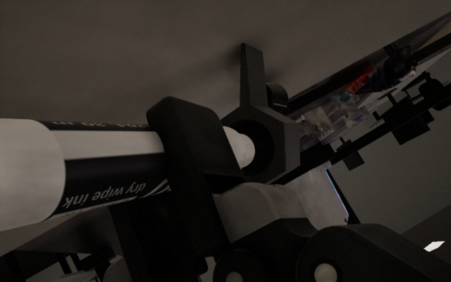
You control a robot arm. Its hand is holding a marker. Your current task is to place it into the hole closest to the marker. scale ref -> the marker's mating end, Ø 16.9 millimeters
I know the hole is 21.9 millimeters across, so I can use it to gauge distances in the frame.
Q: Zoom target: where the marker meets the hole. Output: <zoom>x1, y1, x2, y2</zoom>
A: <zoom>120, 50, 320, 250</zoom>
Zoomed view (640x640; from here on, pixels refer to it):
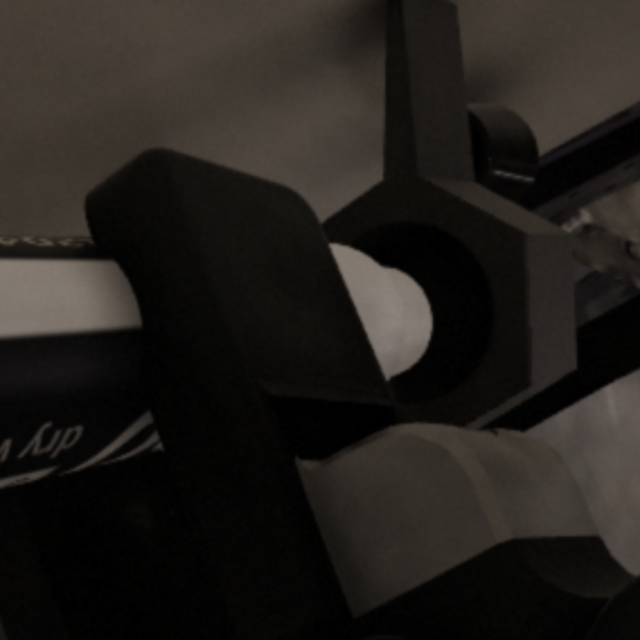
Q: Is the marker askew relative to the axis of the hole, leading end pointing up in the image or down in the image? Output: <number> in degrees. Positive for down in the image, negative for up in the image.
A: 1
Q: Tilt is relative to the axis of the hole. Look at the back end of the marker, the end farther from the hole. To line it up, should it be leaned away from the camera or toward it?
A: Toward it
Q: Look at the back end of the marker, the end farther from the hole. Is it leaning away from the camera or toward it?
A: Away
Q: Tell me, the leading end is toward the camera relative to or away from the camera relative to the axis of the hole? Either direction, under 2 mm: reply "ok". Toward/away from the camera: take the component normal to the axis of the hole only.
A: toward
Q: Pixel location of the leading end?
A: [381, 321]
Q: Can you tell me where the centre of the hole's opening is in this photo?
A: [405, 312]
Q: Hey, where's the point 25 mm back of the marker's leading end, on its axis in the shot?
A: [269, 332]
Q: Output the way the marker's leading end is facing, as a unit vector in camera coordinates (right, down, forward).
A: [0.45, -0.02, 0.89]
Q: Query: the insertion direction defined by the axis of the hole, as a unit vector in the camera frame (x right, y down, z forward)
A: [0.40, -0.04, 0.92]
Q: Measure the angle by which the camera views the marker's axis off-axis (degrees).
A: 25 deg
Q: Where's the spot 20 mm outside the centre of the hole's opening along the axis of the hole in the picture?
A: [339, 322]
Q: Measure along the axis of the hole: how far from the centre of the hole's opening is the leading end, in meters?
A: 0.015 m
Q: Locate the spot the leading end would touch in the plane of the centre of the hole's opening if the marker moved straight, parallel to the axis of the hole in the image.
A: [427, 314]
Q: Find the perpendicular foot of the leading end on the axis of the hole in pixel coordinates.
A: [357, 319]
